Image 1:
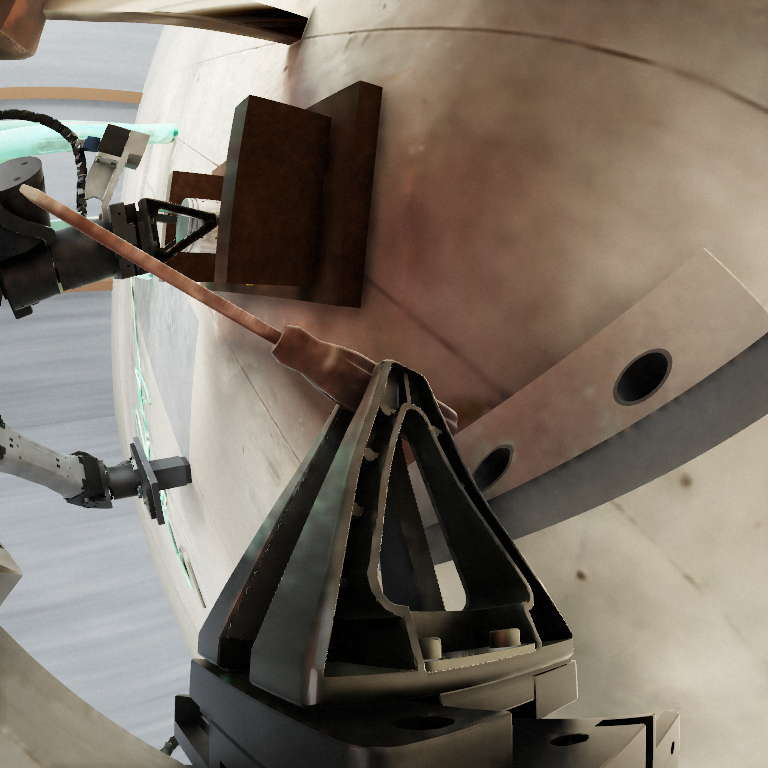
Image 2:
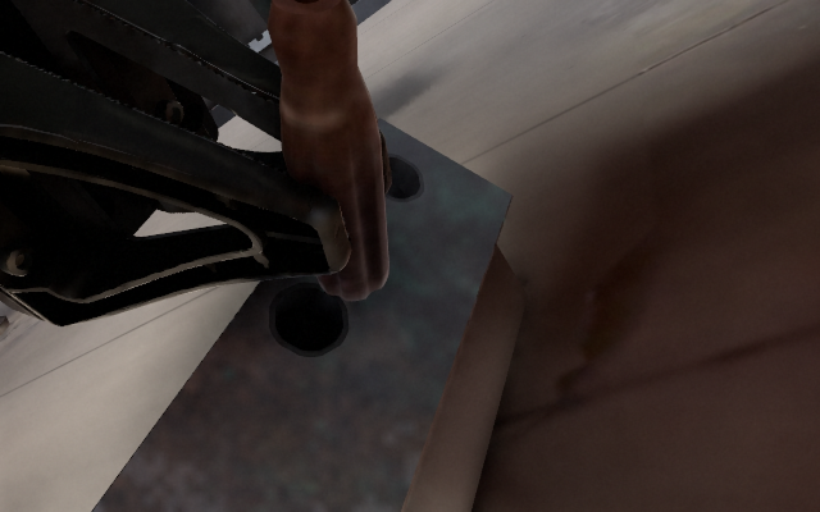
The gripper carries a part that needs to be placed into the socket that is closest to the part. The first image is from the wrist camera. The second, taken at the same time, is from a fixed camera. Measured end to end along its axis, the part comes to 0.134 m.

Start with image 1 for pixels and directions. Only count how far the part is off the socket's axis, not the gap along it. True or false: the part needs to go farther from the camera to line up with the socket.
False

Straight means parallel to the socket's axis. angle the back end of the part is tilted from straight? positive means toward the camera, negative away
+19°

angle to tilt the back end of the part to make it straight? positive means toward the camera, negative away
-19°

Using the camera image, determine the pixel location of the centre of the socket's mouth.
[491, 468]

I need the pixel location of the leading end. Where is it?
[445, 433]

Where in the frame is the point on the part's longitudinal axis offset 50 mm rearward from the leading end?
[296, 349]

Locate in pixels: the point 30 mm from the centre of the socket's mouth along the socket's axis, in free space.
[414, 403]

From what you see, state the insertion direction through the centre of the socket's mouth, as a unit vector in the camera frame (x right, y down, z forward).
[0.76, 0.64, 0.11]

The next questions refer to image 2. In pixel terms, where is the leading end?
[354, 275]

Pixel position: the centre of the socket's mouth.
[309, 318]

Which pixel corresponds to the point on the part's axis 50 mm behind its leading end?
[315, 38]

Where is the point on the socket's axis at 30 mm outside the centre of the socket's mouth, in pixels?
[344, 243]

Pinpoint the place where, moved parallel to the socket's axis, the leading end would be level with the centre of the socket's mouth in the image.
[335, 310]

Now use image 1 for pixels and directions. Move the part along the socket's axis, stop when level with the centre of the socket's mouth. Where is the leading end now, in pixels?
[482, 464]
